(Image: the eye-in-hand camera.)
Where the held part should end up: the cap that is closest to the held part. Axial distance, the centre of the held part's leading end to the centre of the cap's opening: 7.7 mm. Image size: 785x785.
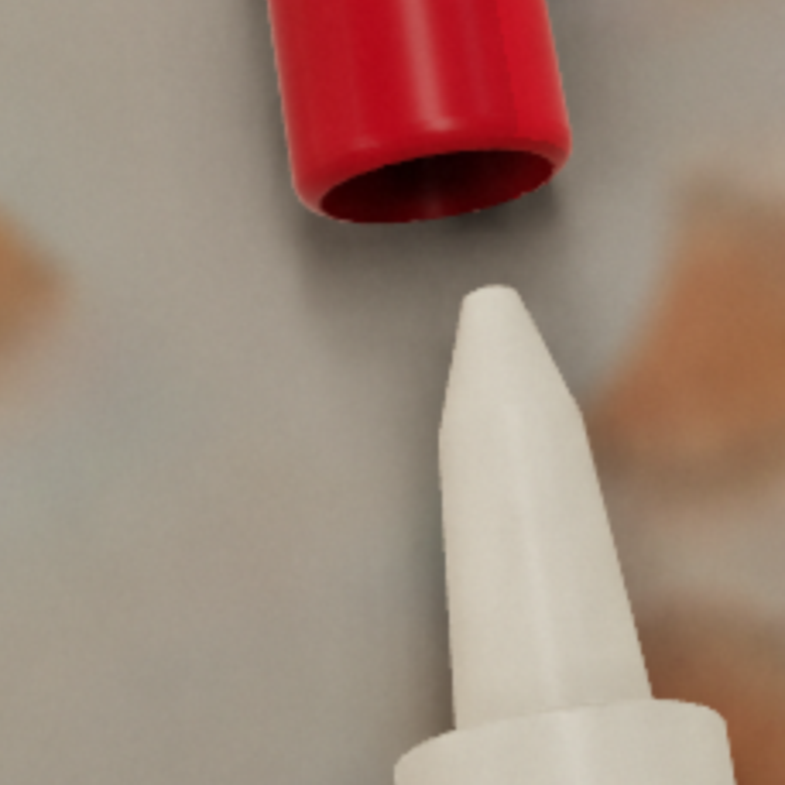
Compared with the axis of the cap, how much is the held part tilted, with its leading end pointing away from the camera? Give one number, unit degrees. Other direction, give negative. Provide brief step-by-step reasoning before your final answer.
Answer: If it were straight, the held part would be seen about 77° from end-on
It's seen about 69° from end-on
Its back end leans 77 - 69 = 8° closer to the camera, so its leading end points farther from the camera
Answer: 8
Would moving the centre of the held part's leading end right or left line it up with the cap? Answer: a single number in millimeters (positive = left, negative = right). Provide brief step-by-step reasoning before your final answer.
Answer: Leading end at [489, 294], cap at [436, 187]
Gap along the axis ≈ 7.7 mm
Pushed straight in, it lands at [467, 161]
Its miss has a component of 34.3 px right
Scale that way ≈ 17.55 px/mm
Offset = 34.3 / 17.55 = 2.0 mm
Answer: 2.0
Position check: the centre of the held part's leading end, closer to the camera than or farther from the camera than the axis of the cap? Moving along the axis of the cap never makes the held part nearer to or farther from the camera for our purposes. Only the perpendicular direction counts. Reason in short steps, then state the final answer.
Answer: Leading end at [489, 294], cap at [436, 187]
Gap along the axis ≈ 7.7 mm
Pushed straight in, it lands at [467, 161]
Its miss has a component of 19.9 px closer to the camera
Scale that way ≈ 4.74 px/mm
Offset = 19.9 / 4.74 = 4.2 mm
Answer: closer
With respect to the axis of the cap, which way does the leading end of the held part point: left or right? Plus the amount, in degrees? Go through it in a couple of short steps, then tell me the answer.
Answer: Leading end at [489, 294]
20 mm back along its center line: [542, 636]
If it were straight, that would be at [548, 645]
The difference has a component of 5.2 px left
At about 18.29 px/mm, that's 5.2 / 18.29 = 0.3 mm
Its back end leans asin(0.3 / 20) = 1° that way, so its leading end points right
Answer: 1° right
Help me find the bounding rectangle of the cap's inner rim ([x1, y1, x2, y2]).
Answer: [319, 148, 554, 222]
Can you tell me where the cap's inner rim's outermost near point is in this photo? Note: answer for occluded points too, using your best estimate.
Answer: [430, 154]
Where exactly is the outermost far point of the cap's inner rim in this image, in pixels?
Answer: [442, 217]
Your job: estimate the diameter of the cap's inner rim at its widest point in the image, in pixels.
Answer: 238
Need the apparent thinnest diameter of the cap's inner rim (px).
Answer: 63
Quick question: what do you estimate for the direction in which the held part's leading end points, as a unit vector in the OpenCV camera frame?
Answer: [-0.14, -0.95, 0.26]
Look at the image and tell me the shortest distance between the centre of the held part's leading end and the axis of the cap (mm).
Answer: 4.6
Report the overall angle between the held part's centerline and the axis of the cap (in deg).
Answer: 8
